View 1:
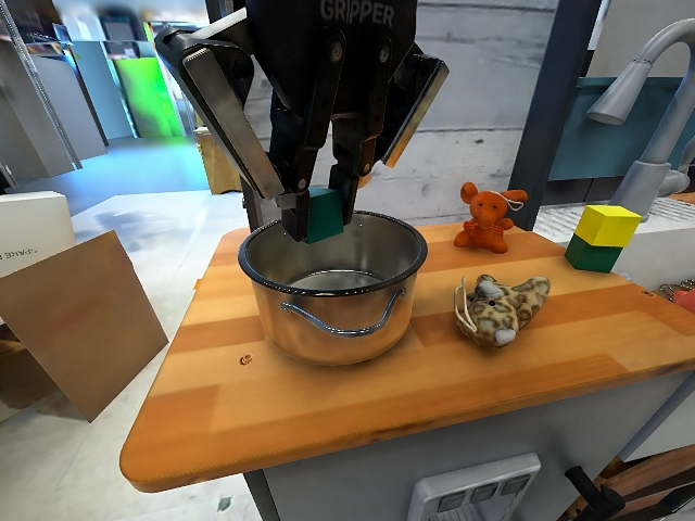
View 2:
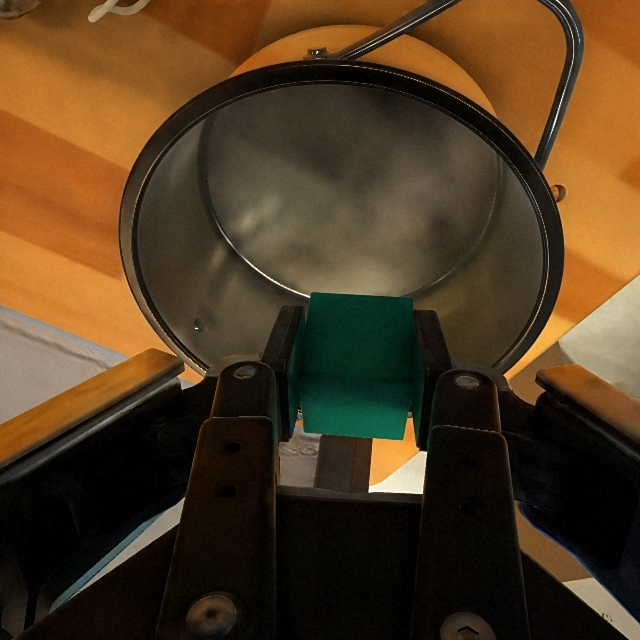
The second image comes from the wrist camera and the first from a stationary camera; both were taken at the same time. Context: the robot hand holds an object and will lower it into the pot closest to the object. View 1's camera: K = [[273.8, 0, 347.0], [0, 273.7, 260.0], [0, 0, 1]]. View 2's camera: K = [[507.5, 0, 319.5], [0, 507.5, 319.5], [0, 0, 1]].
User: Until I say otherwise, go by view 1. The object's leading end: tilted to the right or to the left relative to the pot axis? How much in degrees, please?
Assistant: Right, 4°

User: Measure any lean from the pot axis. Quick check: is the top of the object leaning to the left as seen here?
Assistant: Yes.

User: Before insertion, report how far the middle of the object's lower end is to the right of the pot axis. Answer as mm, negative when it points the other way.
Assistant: -12.7

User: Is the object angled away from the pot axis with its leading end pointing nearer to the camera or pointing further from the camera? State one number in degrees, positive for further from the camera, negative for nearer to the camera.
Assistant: -5

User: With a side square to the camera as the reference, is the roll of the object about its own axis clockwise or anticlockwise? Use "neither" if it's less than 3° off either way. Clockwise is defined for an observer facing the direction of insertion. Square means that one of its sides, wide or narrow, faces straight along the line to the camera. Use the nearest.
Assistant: Anticlockwise

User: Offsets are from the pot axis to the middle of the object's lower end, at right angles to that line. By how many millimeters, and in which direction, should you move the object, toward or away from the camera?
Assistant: 2.8 mm toward the camera

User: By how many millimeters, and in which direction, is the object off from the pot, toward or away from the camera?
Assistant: 2.8 mm away from the camera
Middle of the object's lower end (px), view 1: x=315, y=233
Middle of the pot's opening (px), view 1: x=333, y=239
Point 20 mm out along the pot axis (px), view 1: x=332, y=212
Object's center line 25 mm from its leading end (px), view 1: x=310, y=198
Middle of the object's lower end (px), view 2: x=359, y=328
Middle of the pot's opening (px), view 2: x=331, y=294
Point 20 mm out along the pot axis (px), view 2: x=324, y=340
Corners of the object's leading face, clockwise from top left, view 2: x=310, y=290, x=413, y=296, x=403, y=361, x=314, y=355
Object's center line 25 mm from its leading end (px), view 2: x=354, y=397
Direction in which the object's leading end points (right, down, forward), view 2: [0.11, -0.74, 0.66]
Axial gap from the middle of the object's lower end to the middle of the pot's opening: 4.1 mm
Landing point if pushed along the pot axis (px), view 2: x=360, y=319
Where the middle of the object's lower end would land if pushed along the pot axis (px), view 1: x=315, y=238

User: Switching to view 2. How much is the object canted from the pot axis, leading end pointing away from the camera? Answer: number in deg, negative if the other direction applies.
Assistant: -6
